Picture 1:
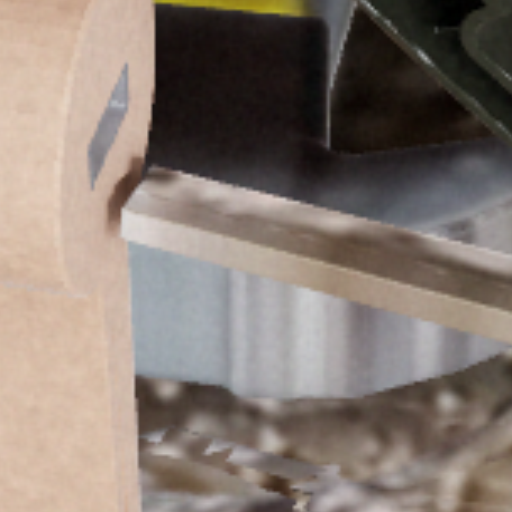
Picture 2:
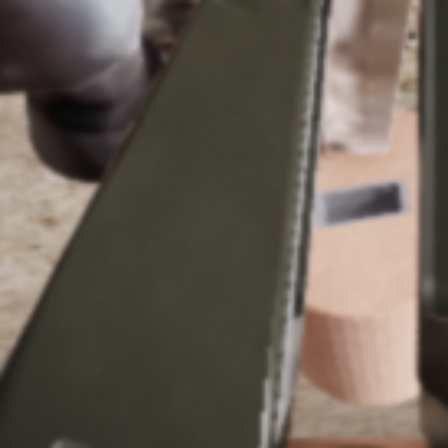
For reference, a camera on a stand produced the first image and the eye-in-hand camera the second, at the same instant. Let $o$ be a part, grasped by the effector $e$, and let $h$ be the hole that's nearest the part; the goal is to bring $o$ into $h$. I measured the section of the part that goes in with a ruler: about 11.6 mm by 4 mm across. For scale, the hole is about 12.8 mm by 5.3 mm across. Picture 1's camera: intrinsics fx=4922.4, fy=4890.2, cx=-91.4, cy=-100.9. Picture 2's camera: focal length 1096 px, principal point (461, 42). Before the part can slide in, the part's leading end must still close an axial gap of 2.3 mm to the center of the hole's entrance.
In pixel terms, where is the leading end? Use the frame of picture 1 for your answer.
(132, 200)
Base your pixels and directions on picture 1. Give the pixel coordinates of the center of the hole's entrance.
(109, 125)
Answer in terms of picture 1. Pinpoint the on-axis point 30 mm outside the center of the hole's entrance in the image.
(379, 165)
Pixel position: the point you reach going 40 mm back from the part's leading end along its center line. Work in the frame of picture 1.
(481, 290)
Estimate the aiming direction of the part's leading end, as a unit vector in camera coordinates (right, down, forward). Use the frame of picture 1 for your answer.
[-0.91, -0.22, 0.34]
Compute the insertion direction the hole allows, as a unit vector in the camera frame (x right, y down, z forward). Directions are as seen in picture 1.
[-0.95, -0.13, 0.29]
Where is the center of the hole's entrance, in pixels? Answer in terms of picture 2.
(361, 203)
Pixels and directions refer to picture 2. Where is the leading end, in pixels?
(356, 144)
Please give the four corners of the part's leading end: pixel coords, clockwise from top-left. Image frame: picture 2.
(324, 131), (388, 135), (388, 156), (323, 152)
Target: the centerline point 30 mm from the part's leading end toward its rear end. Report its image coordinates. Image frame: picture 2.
(365, 38)
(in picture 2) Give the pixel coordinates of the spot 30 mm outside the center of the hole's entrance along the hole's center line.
(350, 116)
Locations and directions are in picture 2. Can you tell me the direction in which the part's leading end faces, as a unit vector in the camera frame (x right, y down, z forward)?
[-0.12, 0.58, 0.81]
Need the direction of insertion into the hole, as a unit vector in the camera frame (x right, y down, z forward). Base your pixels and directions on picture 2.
[-0.03, 0.53, 0.85]
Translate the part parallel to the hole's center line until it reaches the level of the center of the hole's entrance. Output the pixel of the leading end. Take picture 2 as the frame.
(357, 150)
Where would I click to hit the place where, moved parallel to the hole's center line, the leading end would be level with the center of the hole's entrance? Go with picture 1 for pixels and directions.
(111, 197)
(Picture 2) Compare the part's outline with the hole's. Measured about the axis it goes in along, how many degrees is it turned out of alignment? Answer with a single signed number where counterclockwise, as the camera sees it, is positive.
-11.7 degrees
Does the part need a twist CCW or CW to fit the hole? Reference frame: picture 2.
It needs an 11.7° twist CCW.
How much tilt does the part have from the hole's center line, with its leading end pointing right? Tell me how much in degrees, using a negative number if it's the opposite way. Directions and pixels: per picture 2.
-6.0
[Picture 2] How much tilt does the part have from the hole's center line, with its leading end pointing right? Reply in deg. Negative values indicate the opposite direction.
-6.0
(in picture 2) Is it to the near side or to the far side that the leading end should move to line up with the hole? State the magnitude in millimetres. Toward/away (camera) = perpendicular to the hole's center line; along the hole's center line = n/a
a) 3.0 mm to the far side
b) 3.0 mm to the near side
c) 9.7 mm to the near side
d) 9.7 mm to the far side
c
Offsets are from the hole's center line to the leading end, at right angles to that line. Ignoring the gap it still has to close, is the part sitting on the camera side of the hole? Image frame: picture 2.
No
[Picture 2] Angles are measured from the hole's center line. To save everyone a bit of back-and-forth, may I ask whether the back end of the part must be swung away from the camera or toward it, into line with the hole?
Toward
